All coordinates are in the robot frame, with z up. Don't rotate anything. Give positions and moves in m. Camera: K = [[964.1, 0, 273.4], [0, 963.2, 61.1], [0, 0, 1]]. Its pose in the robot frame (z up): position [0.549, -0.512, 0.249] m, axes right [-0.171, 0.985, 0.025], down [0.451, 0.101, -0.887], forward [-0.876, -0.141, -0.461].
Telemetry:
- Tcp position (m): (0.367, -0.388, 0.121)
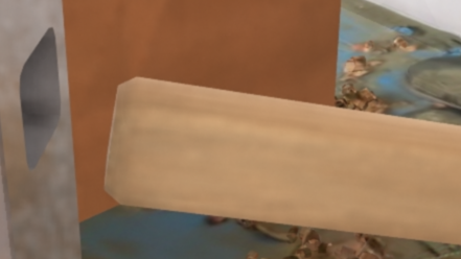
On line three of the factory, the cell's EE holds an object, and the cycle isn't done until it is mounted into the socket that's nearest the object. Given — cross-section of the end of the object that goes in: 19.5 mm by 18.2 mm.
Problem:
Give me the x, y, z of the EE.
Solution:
(0.367, -0.388, 0.121)
